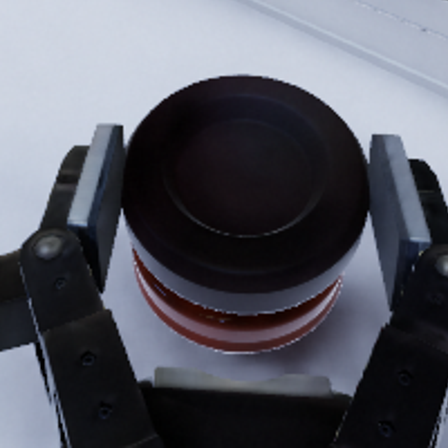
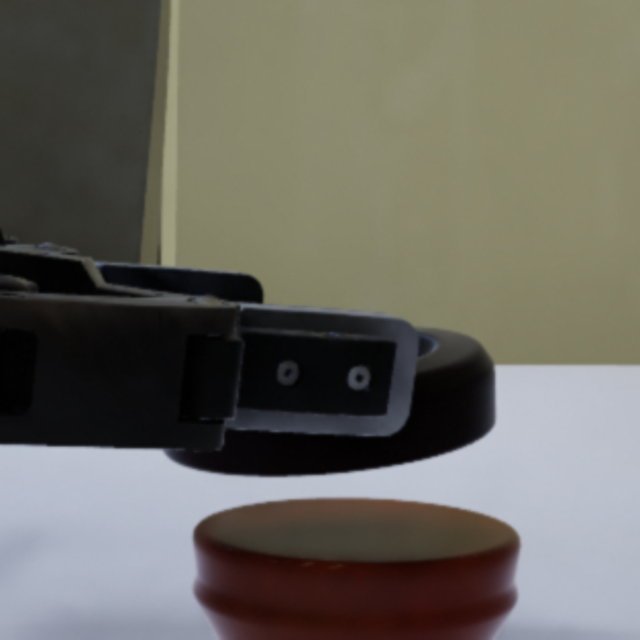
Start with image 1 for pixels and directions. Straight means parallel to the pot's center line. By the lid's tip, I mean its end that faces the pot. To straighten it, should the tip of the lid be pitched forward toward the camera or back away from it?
The tip should be pitched forward toward the camera.
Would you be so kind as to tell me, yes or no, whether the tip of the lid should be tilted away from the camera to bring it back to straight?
No
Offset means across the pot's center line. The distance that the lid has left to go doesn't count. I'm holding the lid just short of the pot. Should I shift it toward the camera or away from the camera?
I should shift it away from the camera.
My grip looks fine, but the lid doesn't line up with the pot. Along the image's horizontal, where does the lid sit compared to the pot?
To the right of it.
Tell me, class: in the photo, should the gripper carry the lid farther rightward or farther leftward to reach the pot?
It should carry it farther leftward.
